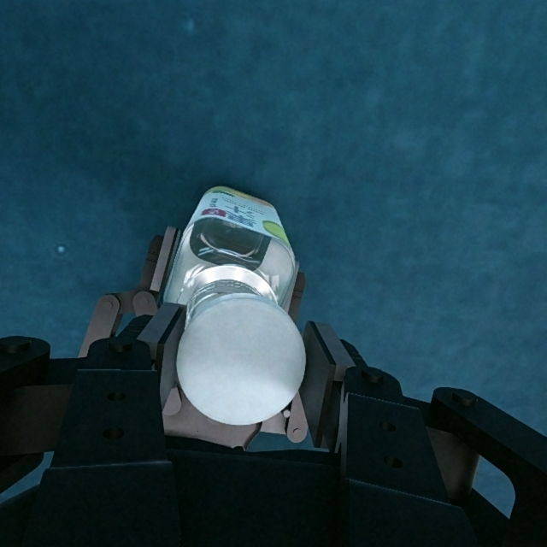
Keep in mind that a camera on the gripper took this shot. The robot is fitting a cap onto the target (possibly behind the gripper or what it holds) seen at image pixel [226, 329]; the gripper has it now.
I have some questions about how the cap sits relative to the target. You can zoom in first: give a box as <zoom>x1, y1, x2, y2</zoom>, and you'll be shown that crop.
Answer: <zoom>100, 200, 340, 440</zoom>
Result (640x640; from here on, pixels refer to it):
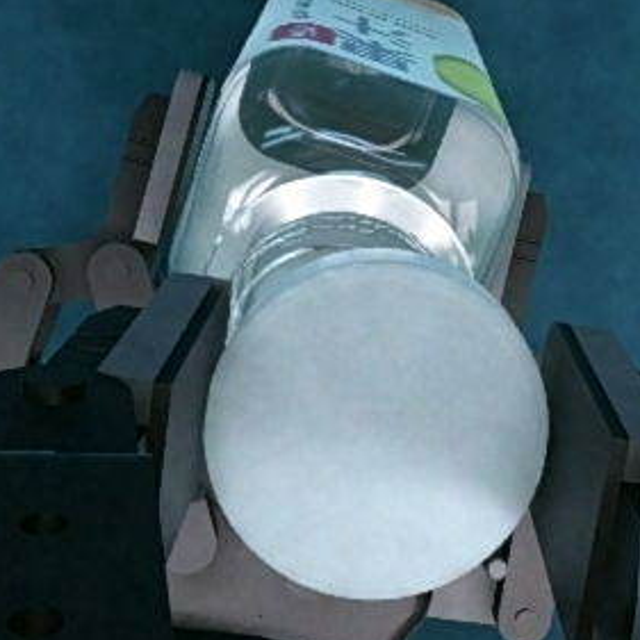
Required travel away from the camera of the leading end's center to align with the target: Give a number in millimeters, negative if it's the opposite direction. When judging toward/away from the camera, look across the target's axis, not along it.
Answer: 7.5
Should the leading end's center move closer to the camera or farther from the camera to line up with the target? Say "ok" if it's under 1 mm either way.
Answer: farther
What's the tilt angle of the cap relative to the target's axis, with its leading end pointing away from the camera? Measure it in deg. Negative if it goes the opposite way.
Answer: 16
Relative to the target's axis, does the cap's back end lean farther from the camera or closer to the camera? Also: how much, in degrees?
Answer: 16° closer
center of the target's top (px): (336, 344)
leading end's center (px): (377, 408)
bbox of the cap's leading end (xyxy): [213, 247, 536, 566]
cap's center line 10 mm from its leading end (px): (378, 429)
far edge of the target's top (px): (332, 440)
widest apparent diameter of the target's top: 219 px
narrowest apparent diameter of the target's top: 194 px
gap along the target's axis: 31.8 mm
